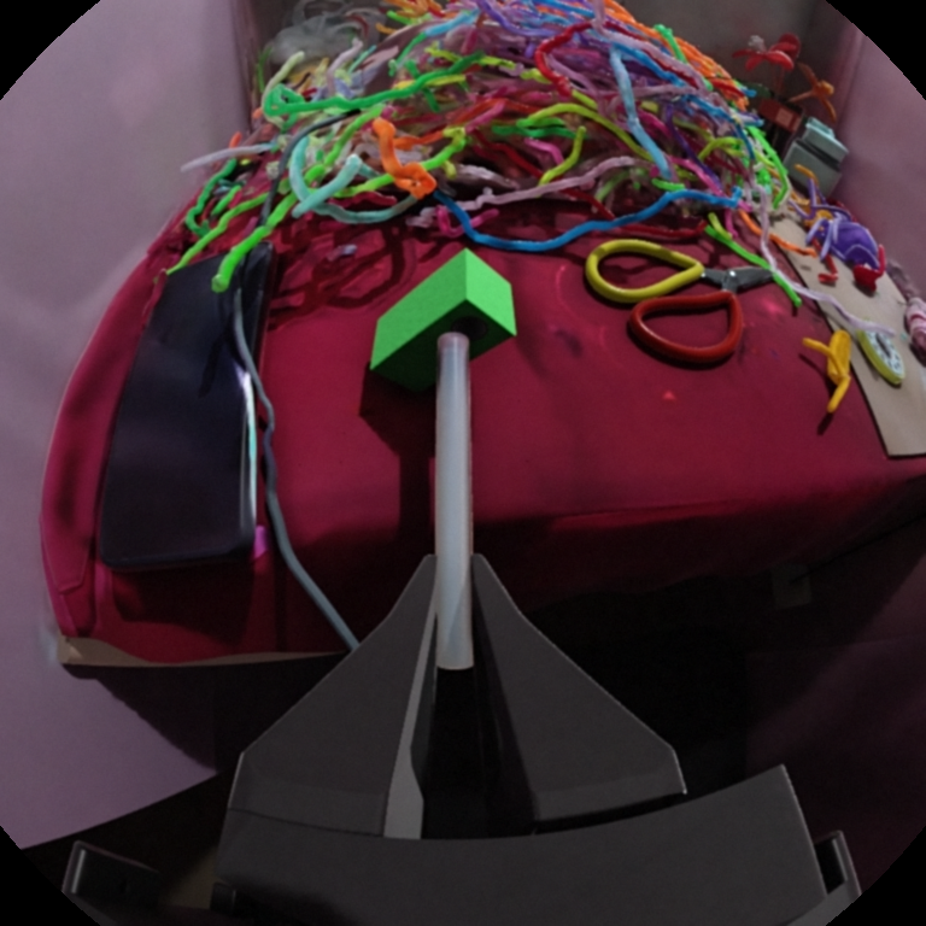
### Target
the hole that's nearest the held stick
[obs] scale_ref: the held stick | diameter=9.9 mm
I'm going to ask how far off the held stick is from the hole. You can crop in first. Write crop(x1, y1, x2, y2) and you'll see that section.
crop(400, 320, 540, 460)
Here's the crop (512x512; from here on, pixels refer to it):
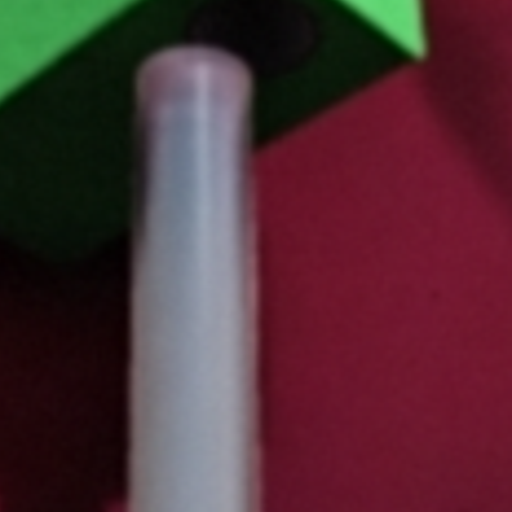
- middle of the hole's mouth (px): [252, 35]
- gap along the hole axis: 3.8 mm
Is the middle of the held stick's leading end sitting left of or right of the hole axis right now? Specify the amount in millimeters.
left, 5.2 mm
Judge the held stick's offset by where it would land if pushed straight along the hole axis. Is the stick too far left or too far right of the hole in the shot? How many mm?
Left, 5.2 mm
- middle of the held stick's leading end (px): [193, 78]
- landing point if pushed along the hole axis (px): [194, 47]
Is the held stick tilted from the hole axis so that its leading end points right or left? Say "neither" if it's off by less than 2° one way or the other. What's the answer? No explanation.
neither
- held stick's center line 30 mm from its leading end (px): [193, 386]
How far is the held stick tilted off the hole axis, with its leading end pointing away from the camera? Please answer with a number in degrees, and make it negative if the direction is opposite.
-7
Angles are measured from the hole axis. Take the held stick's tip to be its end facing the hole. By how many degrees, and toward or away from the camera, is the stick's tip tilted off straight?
7 degrees, toward the camera.
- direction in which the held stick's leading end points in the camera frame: [-0.01, -0.95, 0.30]
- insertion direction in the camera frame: [0.00, -0.91, 0.41]
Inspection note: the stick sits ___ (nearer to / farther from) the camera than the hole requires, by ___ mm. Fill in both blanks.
Farther from, 1.7 mm
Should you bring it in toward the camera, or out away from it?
In toward the camera
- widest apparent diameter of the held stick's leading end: 113 px
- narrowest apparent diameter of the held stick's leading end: 62 px
